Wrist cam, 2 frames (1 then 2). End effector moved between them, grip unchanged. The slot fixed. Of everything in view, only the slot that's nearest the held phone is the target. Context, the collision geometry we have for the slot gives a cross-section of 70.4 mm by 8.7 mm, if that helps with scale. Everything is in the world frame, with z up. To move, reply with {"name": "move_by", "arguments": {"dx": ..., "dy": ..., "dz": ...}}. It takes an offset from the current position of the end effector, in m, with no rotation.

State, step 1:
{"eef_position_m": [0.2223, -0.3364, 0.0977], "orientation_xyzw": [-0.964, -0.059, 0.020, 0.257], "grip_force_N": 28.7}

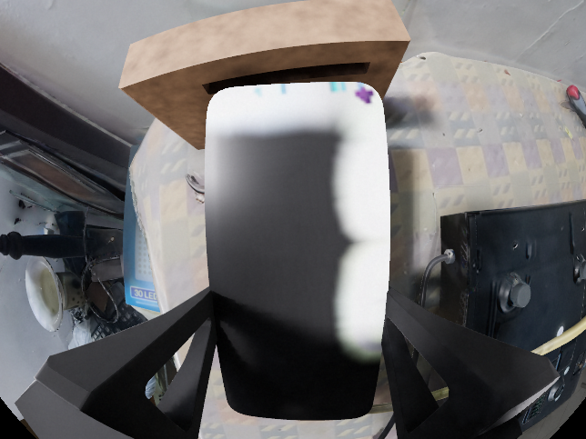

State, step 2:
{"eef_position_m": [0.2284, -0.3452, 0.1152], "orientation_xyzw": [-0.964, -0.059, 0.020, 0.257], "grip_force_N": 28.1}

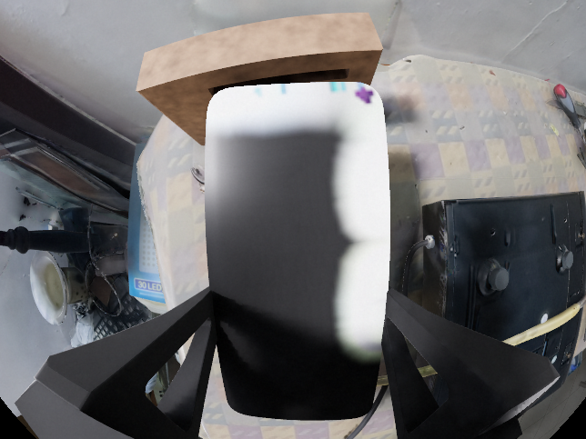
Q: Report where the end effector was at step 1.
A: [0.2223, -0.3364, 0.0977]
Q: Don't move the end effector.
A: {"name": "move_by", "arguments": {"dx": 0.0000, "dy": 0.0000, "dz": 0.0000}}
